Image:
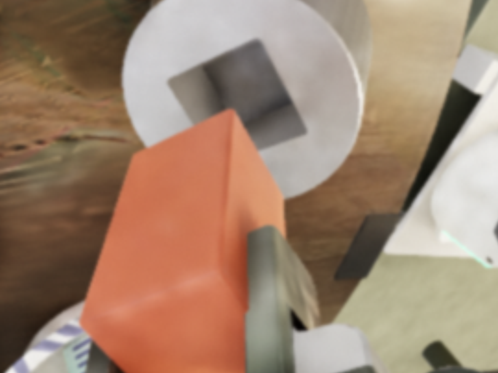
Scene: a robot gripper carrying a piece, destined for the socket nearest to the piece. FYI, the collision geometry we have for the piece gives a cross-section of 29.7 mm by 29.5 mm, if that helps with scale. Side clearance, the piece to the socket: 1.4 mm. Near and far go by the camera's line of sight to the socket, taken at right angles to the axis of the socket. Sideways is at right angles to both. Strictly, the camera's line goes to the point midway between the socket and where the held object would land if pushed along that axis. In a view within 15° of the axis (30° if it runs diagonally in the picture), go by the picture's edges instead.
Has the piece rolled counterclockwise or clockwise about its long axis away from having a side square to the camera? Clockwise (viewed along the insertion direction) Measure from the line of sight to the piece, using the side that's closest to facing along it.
Counterclockwise

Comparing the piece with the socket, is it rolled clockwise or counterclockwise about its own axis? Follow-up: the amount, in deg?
1° clockwise

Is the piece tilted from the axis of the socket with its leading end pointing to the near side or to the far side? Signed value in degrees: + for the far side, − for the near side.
8

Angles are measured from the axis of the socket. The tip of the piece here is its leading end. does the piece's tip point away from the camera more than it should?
yes

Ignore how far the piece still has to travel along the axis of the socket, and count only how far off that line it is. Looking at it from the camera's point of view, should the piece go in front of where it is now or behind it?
front

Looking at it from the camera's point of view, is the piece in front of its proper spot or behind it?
behind

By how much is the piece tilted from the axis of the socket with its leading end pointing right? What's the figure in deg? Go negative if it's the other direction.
-9
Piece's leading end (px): (209, 175)
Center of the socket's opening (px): (236, 106)
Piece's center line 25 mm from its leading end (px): (201, 234)
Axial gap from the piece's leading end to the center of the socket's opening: 31.7 mm
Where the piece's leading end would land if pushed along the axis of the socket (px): (237, 113)
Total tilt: 12°
